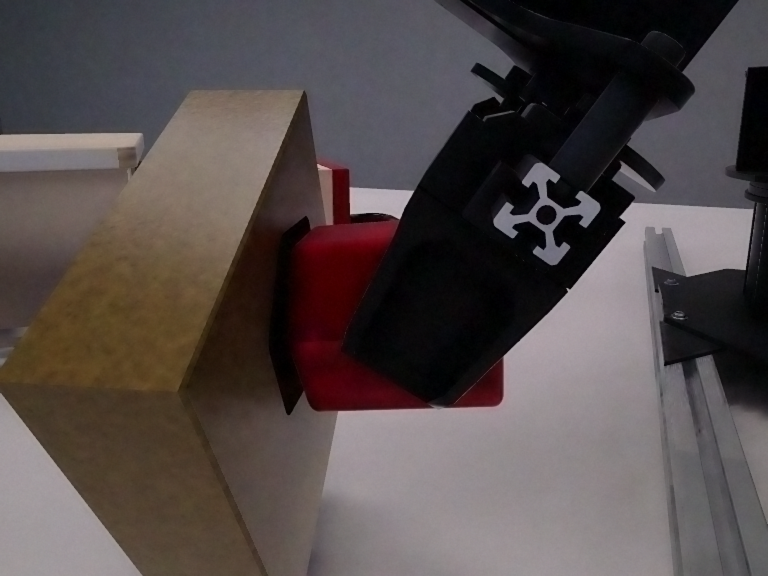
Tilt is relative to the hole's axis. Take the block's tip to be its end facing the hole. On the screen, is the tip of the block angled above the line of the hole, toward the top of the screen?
No
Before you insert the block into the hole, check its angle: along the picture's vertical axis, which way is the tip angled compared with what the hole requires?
Down
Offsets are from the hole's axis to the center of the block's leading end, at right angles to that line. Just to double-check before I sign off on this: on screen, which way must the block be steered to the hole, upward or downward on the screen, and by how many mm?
Upward, 0.8 mm
